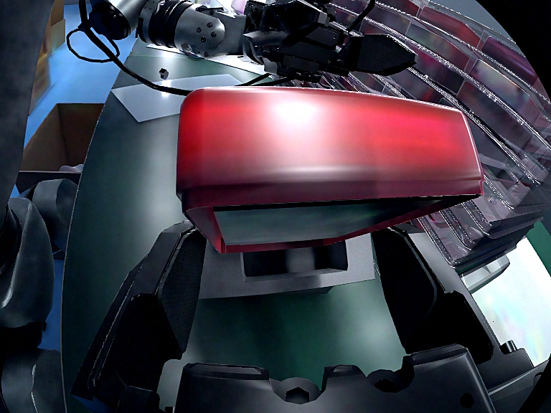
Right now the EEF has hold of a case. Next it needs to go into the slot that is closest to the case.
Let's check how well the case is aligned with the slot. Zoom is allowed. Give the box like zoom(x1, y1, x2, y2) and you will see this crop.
zoom(120, 30, 440, 350)
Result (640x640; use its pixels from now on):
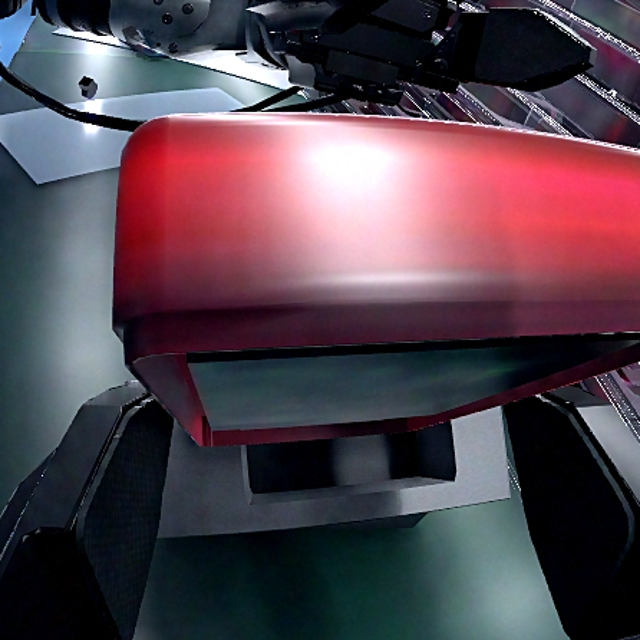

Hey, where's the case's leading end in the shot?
[303, 405]

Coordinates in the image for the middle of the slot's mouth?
[351, 457]

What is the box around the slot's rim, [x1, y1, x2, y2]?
[239, 409, 457, 505]

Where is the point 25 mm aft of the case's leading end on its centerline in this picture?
[318, 391]

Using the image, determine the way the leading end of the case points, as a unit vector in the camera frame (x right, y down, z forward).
[-0.15, 0.22, 0.96]

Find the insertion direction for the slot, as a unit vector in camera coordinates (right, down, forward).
[-0.08, 0.18, 0.98]

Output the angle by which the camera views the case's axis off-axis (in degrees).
11

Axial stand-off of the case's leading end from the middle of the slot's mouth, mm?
Unclear from nearly end-on: probably 0 to 6 mm. A look from the side would help.

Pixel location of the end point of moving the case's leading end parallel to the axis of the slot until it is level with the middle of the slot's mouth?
[302, 406]

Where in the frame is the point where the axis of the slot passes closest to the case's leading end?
[353, 457]

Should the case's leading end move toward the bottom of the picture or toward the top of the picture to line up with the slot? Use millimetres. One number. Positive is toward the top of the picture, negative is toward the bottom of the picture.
-14.2

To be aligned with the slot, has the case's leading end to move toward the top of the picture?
no

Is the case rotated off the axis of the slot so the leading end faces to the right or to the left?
left

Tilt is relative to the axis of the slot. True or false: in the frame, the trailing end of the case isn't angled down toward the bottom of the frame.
True

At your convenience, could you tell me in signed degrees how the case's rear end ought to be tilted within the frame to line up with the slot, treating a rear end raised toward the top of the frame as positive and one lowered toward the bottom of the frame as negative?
-3°

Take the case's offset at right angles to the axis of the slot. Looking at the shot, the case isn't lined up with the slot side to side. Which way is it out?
Left

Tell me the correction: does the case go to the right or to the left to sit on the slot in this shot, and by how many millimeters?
To the right, 13.6 millimeters

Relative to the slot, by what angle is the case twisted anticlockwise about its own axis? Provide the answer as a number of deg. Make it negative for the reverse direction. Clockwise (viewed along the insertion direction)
-1
